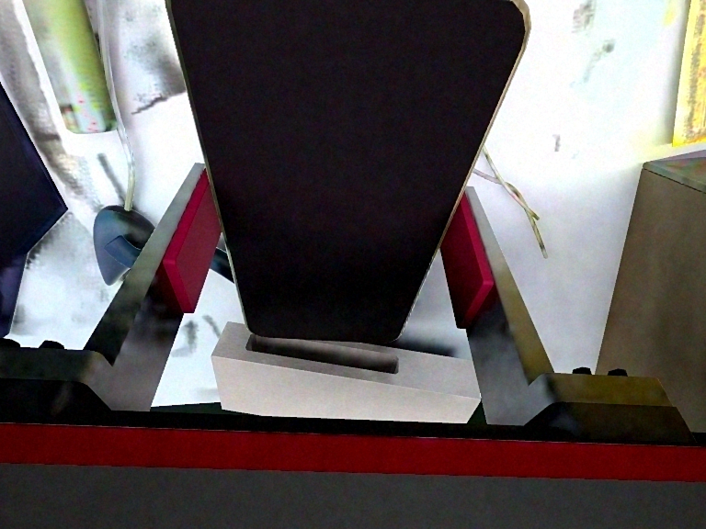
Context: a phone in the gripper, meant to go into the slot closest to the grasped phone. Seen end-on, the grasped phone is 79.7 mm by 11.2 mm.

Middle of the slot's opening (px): [323, 352]
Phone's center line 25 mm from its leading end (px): [326, 308]
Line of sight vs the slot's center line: 36°
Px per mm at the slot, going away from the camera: 1.6
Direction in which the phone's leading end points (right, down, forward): [-0.10, 0.61, 0.79]
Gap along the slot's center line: 5.4 mm
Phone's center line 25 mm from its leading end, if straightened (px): [327, 300]
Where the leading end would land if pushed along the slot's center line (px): [323, 339]
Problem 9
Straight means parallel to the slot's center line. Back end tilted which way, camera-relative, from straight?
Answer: Toward the camera.
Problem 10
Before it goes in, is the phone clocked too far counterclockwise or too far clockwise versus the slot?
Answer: counterclockwise
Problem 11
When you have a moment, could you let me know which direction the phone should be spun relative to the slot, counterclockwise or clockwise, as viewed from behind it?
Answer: Clockwise
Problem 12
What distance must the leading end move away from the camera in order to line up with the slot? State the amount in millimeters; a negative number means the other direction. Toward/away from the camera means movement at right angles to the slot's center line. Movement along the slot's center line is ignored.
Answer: -9.0
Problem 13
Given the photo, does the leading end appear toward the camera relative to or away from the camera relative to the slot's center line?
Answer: Away
